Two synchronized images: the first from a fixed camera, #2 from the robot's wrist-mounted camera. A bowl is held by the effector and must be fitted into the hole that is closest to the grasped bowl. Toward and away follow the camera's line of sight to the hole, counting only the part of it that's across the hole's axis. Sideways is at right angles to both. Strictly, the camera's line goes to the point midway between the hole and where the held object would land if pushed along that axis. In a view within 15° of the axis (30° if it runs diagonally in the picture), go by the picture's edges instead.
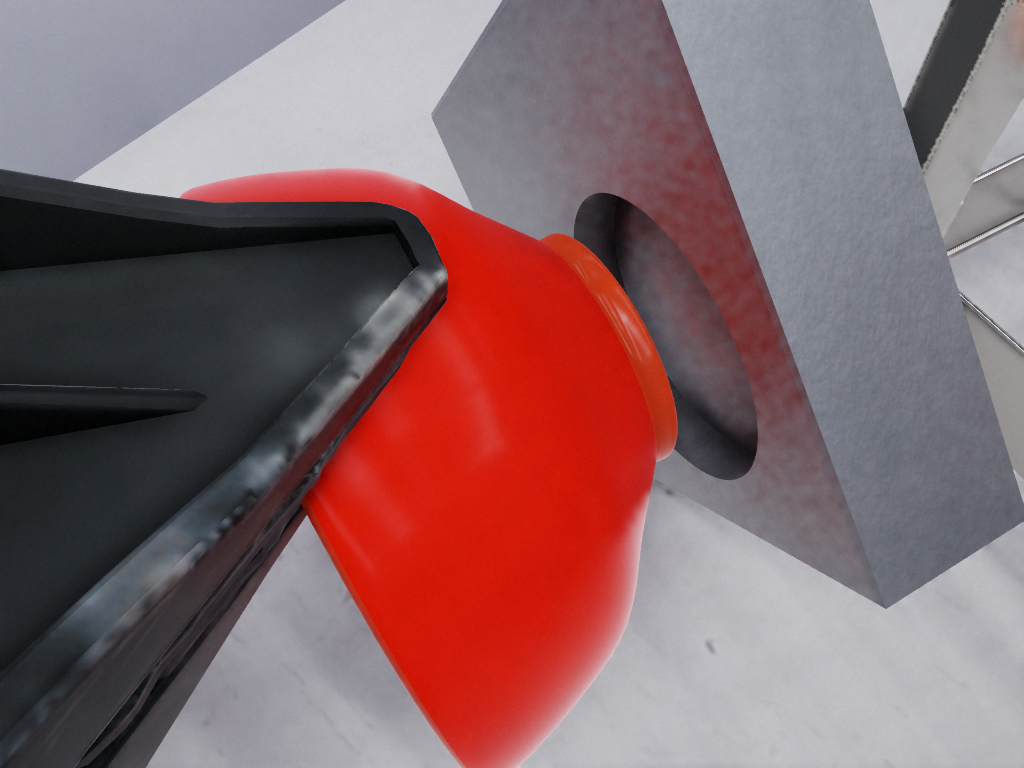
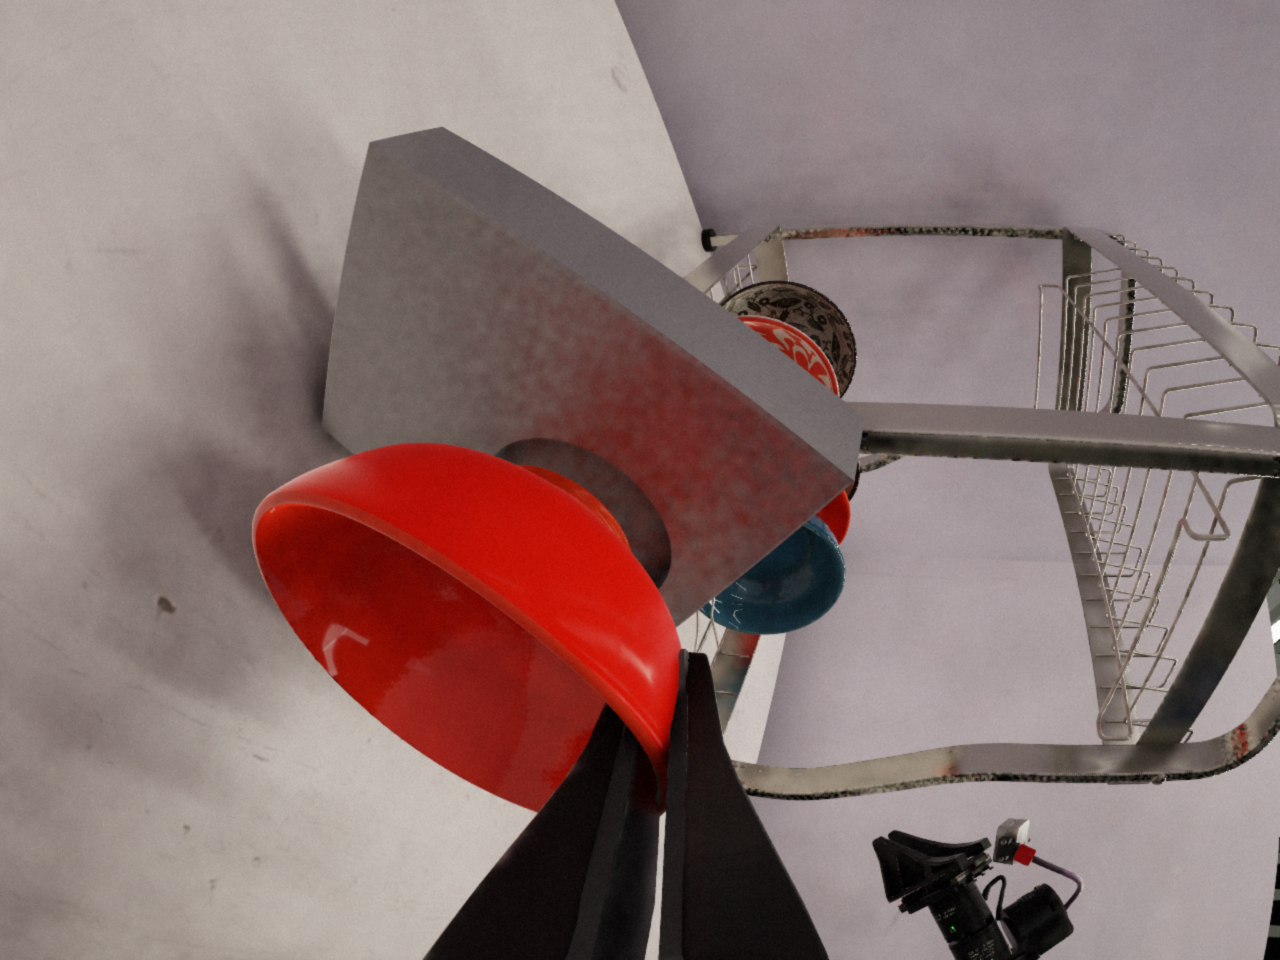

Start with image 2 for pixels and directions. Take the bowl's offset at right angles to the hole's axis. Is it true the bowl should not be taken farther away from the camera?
No

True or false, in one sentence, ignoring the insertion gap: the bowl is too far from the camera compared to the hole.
False, it is not too far from the camera.

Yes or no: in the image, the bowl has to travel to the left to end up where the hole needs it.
No

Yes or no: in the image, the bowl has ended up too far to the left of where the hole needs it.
Yes

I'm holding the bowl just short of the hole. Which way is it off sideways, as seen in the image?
Left.
